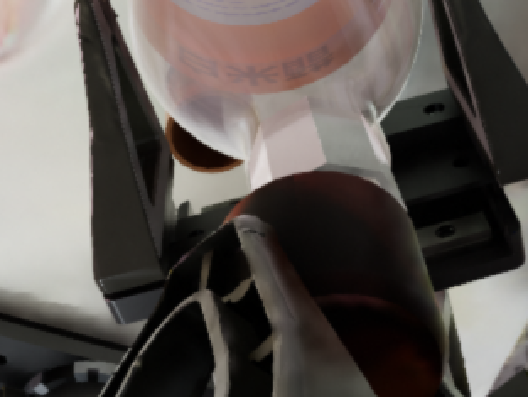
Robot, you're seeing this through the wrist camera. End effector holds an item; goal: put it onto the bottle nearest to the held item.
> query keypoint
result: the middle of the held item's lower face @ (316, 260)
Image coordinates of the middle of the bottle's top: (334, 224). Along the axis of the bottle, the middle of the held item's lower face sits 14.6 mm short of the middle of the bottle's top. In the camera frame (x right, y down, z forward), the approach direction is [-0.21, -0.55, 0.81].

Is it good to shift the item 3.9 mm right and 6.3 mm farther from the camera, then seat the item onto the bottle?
No. Tilt the item's rear end 3° right and 4° farther from the camera, pivoting on its leading end. Then make that move, and push it straight on.
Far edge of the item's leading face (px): (337, 336)
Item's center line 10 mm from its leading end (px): (323, 306)
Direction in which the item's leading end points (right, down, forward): [-0.15, -0.50, 0.85]
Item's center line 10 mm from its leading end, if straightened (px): (328, 310)
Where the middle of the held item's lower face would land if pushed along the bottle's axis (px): (300, 198)
